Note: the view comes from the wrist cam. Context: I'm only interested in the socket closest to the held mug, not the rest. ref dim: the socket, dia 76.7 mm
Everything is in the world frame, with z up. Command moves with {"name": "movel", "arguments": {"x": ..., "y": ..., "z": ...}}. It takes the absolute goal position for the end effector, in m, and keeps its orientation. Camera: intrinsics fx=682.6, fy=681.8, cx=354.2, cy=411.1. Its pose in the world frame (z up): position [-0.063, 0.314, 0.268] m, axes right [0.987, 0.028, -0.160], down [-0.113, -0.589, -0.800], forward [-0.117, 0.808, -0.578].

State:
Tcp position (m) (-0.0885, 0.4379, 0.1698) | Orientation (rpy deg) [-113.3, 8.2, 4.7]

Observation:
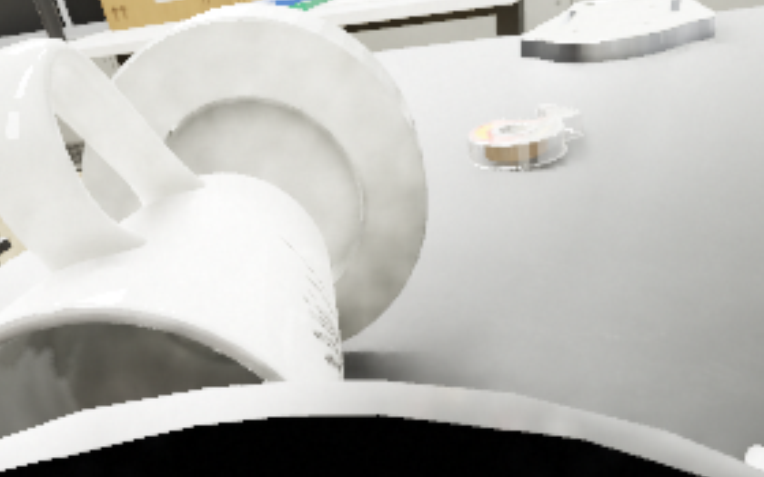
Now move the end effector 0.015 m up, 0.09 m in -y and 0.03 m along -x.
{"name": "movel", "arguments": {"x": -0.1185, "y": 0.3479, "z": 0.1848}}
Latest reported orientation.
[-113.3, 8.2, 4.7]
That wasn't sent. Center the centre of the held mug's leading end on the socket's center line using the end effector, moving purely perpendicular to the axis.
{"name": "movel", "arguments": {"x": -0.0784, "y": 0.4379, "z": 0.1853}}
